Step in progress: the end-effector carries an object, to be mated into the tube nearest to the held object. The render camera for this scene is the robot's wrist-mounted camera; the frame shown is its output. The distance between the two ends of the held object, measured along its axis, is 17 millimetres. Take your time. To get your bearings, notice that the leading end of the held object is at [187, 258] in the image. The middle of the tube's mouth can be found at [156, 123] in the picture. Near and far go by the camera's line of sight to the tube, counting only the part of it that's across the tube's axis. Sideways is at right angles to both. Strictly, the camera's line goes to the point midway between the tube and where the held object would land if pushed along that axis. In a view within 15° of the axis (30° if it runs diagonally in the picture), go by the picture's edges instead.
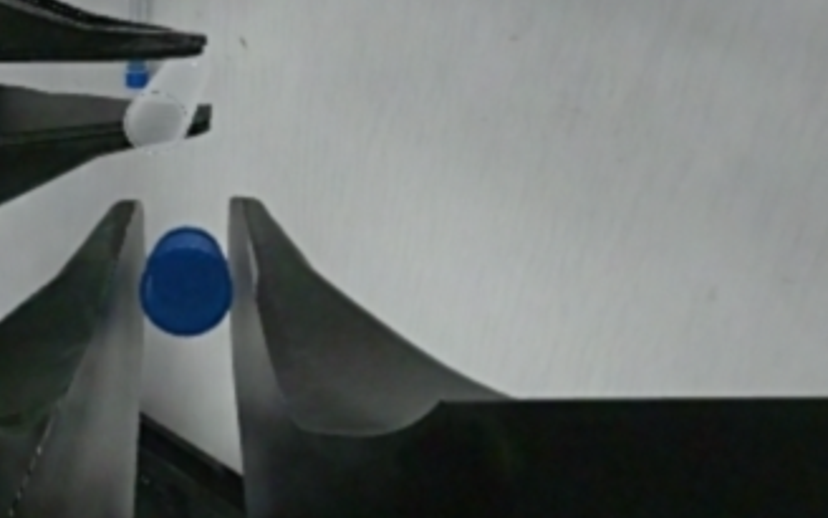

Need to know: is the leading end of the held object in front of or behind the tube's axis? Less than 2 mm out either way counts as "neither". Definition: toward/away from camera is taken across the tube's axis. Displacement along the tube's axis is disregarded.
Behind
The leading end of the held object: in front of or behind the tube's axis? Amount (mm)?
Behind, 9.3 mm
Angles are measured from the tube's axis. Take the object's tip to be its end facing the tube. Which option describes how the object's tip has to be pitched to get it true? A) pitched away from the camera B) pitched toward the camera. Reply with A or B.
B
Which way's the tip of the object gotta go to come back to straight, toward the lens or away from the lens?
Toward
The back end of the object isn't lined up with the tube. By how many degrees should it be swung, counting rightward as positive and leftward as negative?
-3°
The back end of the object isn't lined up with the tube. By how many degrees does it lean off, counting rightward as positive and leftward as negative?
+3°
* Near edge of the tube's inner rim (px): [166, 96]
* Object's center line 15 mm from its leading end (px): [186, 288]
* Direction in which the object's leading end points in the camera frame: [0.01, -0.20, 0.98]
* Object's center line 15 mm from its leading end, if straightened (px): [177, 295]
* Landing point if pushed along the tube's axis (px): [204, 194]
